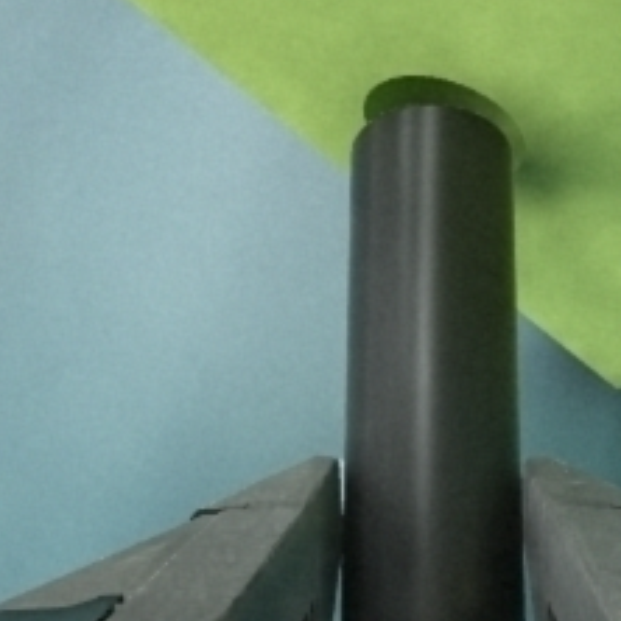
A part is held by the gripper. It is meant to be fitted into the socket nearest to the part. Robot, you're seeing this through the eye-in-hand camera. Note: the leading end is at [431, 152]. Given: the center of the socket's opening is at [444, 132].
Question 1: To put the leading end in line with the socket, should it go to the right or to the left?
right
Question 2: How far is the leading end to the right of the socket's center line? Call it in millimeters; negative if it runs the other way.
-0.7
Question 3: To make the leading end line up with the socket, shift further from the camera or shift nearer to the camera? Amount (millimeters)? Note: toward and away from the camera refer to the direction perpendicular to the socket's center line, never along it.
further, 2.3 mm
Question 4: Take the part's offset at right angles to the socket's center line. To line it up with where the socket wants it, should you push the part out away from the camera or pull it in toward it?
Push out
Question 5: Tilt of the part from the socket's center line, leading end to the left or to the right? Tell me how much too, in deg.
left, 14.6°
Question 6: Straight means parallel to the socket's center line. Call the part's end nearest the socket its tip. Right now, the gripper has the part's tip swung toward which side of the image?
Left
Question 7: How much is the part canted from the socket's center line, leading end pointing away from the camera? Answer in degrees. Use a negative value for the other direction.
4.8
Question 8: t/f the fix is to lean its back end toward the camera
false
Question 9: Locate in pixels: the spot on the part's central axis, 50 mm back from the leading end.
[433, 493]
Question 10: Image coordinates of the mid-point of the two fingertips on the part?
[432, 478]
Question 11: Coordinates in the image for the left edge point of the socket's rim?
[363, 103]
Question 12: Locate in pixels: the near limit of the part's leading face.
[445, 101]
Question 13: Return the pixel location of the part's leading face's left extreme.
[351, 142]
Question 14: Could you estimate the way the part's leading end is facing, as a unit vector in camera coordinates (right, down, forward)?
[-0.02, -0.94, 0.34]
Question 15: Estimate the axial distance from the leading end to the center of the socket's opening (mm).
5.3 mm
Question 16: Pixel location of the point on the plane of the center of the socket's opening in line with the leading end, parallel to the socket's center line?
[441, 120]
